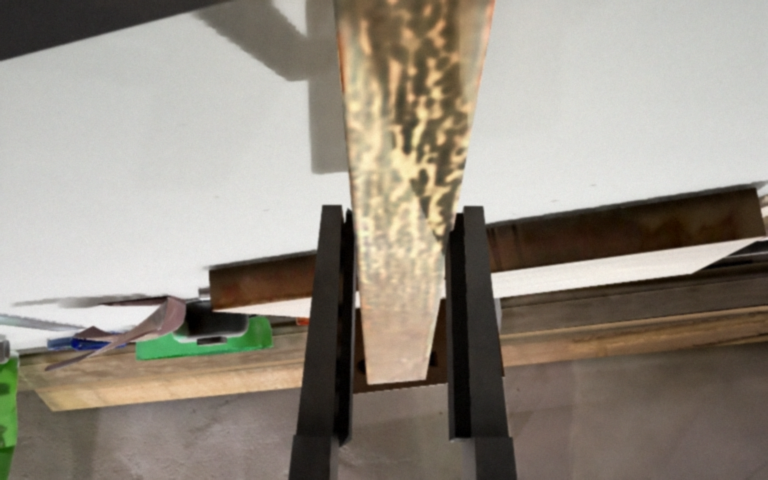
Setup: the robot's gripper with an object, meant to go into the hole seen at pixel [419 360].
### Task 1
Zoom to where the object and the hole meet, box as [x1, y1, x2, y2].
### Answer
[290, 270, 500, 480]
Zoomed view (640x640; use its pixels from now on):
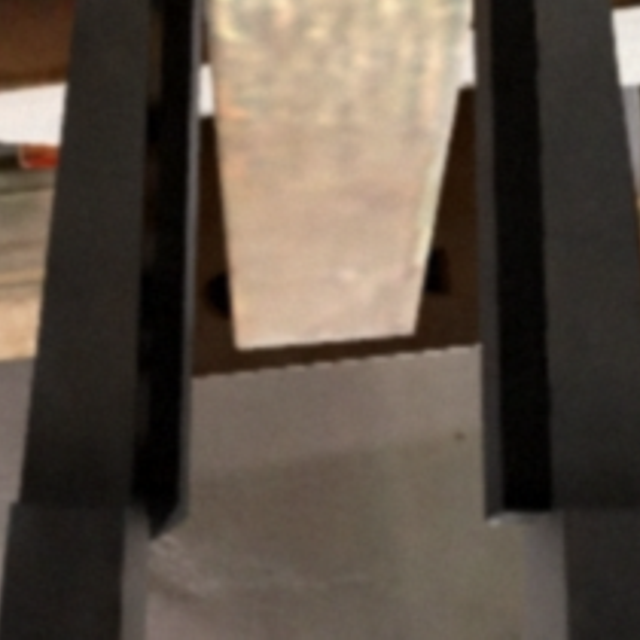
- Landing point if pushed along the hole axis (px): (316, 285)
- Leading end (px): (322, 319)
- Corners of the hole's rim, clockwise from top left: (334, 259), (446, 247), (451, 294), (340, 306)
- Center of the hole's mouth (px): (393, 277)
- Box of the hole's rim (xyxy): [334, 247, 451, 306]
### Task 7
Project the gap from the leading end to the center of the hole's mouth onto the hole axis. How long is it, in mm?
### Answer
Unclear when looking along the axis: about 195 to 241 mm. A side view would help.
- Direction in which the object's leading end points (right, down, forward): [0.00, 0.48, 0.88]
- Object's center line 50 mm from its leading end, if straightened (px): (326, 338)
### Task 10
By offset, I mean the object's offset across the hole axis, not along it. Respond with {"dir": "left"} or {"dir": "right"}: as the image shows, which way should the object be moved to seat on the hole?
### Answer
{"dir": "right"}
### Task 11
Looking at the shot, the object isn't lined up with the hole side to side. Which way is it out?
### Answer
Left
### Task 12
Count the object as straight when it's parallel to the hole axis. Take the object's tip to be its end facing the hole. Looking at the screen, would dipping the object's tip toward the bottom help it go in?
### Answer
No
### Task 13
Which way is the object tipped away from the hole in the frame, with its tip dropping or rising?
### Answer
dropping
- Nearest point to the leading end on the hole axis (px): (475, 303)
